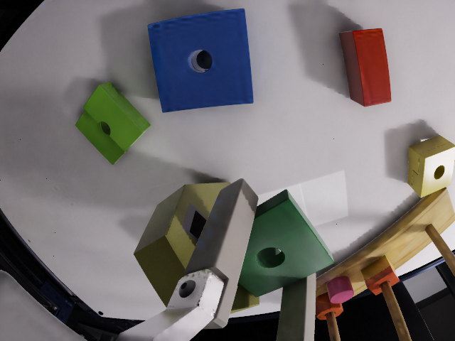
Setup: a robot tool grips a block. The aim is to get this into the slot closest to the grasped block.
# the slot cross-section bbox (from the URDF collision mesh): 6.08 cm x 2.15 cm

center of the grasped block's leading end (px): (231, 264)
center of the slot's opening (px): (223, 247)
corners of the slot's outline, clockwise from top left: (195, 210), (248, 257), (248, 279), (189, 231)
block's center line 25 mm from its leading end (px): (263, 250)
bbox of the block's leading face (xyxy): [199, 227, 256, 297]
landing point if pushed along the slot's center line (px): (229, 265)
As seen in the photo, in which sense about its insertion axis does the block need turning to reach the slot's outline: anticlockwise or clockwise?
anticlockwise
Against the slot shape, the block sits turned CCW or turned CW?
CW
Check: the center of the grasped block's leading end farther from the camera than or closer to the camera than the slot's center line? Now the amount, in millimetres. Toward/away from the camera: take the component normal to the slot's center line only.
3.5 mm closer
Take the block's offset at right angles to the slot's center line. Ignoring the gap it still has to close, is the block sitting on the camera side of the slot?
Yes
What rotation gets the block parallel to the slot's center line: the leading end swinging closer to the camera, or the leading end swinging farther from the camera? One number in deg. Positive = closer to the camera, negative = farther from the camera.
-1
